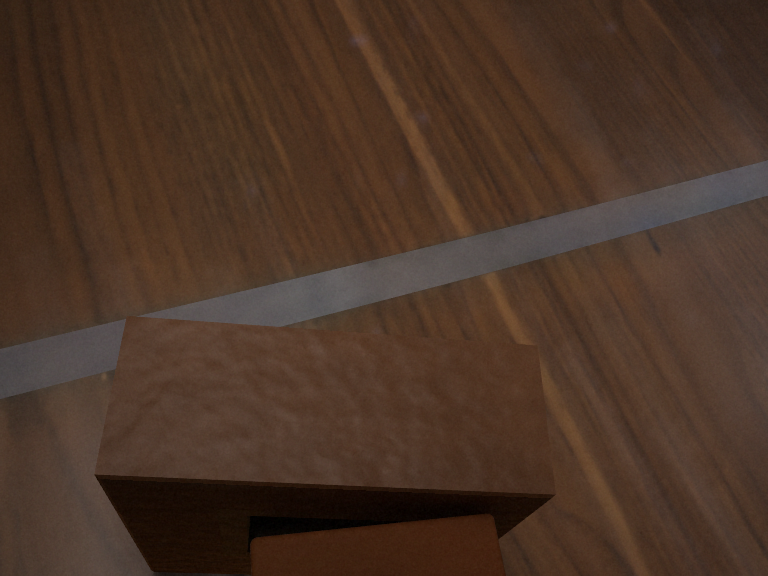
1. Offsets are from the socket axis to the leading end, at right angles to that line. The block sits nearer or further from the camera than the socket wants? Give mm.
Nearer, 18 mm.
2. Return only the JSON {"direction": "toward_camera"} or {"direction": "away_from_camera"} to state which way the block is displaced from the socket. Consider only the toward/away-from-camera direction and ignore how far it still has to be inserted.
{"direction": "toward_camera"}
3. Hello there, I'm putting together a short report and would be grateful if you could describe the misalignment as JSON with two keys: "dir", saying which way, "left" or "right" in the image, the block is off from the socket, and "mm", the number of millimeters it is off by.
{"dir": "right", "mm": 3}
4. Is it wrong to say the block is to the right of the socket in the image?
No
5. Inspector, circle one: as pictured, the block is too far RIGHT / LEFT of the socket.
Right
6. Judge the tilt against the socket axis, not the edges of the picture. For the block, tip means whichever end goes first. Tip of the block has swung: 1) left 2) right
1
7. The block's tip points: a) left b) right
a
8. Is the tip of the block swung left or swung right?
It's swung left.
